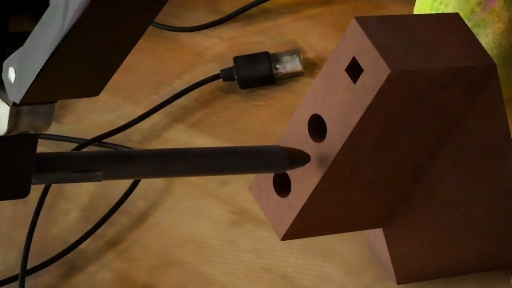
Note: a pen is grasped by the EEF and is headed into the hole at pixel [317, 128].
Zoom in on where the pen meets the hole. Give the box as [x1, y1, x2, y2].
[220, 80, 360, 220]
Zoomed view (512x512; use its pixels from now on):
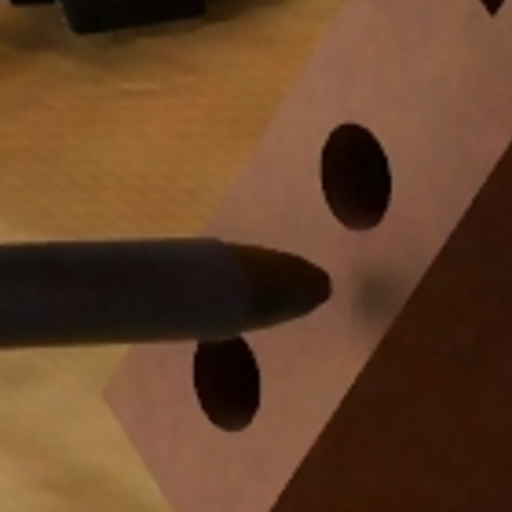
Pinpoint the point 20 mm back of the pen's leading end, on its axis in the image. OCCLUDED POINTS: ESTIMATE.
(152, 291)
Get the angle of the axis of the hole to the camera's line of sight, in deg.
50°
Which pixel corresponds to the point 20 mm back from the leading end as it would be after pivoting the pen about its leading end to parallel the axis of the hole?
(160, 301)
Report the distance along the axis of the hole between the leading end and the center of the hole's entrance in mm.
2.9 mm
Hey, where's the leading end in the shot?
(324, 285)
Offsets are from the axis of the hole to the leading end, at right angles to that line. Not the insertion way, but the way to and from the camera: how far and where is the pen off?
2.6 mm too far from the camera
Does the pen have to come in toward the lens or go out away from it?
in
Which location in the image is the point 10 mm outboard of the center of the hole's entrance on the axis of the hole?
(274, 184)
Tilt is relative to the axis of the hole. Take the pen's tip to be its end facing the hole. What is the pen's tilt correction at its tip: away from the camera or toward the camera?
The tip needs 3° away from the camera.
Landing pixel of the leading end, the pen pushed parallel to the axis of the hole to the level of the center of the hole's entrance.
(347, 283)
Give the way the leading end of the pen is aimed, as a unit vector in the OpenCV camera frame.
[0.82, -0.02, 0.57]
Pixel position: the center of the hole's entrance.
(355, 177)
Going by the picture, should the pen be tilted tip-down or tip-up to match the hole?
tip-up
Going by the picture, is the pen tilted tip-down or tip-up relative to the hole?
tip-down
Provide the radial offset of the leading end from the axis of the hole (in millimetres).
10.3 mm
